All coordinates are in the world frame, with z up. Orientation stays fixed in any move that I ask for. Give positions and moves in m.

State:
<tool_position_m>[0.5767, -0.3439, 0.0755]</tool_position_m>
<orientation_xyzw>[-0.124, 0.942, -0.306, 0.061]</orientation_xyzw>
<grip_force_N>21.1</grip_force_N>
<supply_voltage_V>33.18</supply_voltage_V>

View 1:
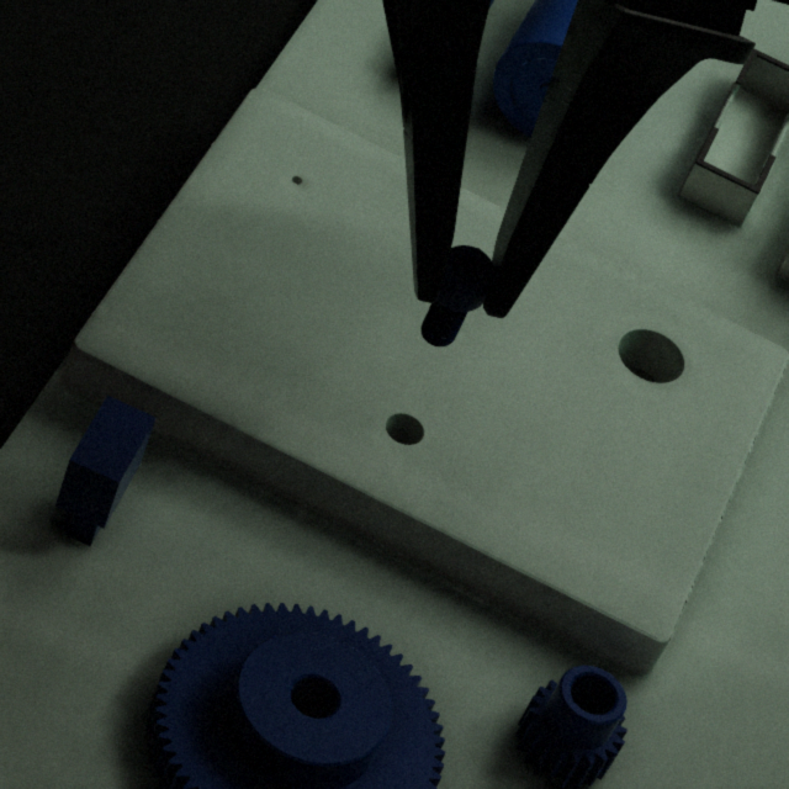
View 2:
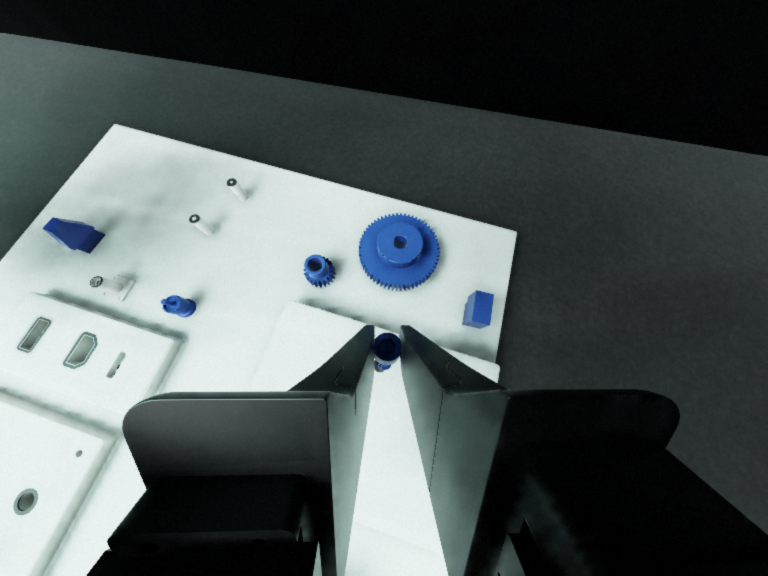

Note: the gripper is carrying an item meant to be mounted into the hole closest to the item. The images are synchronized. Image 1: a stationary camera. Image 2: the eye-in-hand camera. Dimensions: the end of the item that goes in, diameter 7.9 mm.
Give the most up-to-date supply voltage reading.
33.18 V

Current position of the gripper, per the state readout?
[0.5767, -0.3439, 0.0755]
